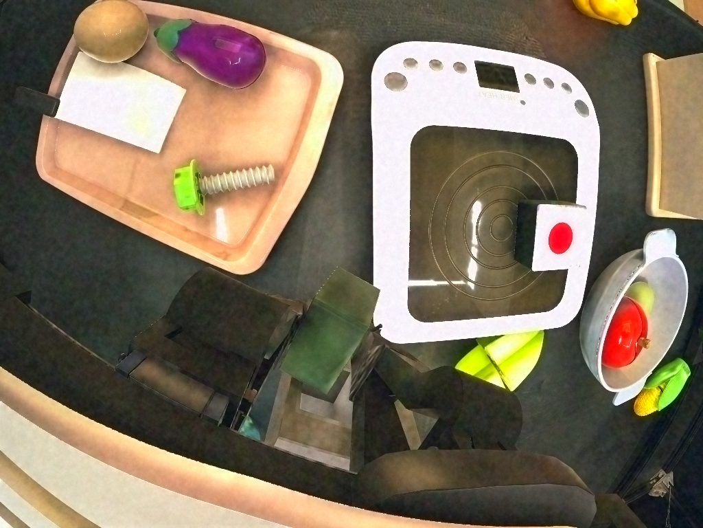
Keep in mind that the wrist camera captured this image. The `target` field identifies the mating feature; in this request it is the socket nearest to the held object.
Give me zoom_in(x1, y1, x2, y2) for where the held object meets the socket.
zoom_in(190, 170, 440, 420)
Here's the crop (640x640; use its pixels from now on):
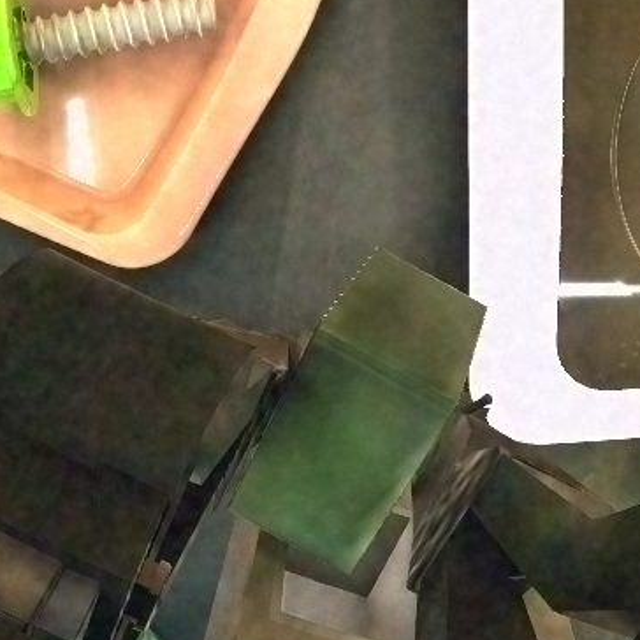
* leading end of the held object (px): [319, 484]
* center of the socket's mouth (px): [353, 559]
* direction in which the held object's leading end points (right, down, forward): [-0.44, 0.83, 0.35]
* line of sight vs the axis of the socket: 55°
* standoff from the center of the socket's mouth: 8.4 mm
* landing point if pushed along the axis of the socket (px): [302, 519]

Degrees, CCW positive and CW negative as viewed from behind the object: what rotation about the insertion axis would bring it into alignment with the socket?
11°

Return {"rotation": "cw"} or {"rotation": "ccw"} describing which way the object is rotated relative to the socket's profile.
{"rotation": "cw"}

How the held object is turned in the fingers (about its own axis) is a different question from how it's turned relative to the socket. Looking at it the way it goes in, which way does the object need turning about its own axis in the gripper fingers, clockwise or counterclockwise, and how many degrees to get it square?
9° counterclockwise

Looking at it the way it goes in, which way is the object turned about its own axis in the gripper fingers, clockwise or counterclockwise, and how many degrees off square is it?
9° clockwise

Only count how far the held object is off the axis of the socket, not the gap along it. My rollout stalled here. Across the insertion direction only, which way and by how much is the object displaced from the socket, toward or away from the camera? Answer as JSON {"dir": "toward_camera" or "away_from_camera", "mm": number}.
{"dir": "away_from_camera", "mm": 4.3}

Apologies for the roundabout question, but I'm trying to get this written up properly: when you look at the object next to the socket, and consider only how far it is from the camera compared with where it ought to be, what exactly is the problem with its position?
It's too far from the camera

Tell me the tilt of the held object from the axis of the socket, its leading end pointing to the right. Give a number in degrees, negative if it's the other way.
-4

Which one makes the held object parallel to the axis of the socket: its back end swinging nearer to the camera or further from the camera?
further
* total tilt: 7°
